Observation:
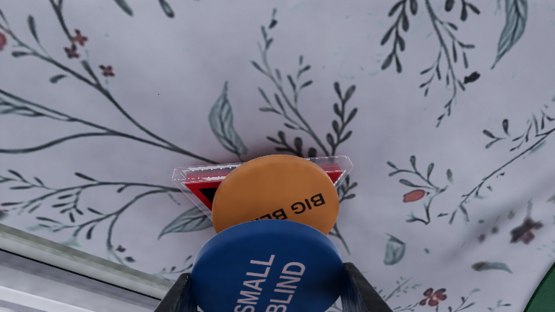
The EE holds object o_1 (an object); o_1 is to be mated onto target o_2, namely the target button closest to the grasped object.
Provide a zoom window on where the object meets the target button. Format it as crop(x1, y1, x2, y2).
crop(130, 12, 430, 312)
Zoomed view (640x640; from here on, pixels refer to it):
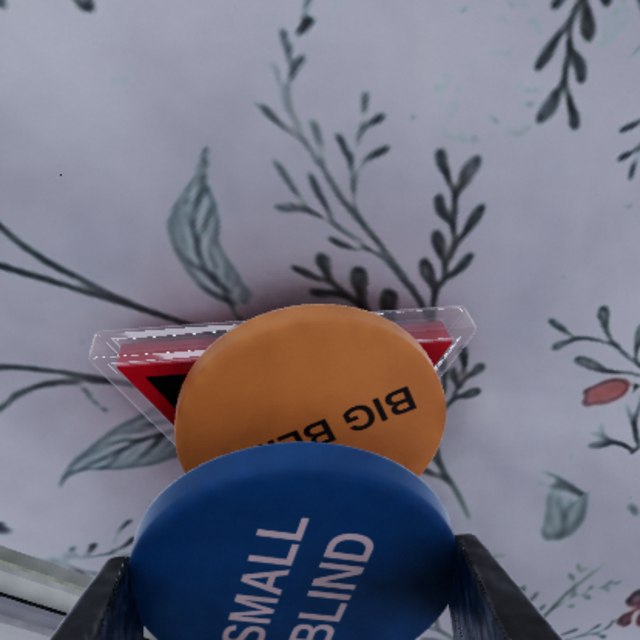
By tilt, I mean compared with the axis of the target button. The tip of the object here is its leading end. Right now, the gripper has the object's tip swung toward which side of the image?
Right
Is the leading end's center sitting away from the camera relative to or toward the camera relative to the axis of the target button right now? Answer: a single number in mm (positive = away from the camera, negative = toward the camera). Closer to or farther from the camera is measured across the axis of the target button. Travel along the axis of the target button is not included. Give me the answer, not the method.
4.1
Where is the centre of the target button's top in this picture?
(313,435)
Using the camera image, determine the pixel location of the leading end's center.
(294,556)
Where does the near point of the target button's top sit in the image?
(298,321)
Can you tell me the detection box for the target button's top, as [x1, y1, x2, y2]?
[173, 319, 447, 529]
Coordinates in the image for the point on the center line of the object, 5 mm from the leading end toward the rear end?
(296,584)
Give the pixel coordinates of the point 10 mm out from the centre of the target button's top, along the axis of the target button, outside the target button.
(321,477)
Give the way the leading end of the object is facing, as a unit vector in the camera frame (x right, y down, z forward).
[-0.06, -0.53, 0.84]
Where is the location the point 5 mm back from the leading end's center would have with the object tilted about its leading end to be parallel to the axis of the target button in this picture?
(298,584)
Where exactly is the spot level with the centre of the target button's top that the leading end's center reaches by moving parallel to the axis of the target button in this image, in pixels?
(283,457)
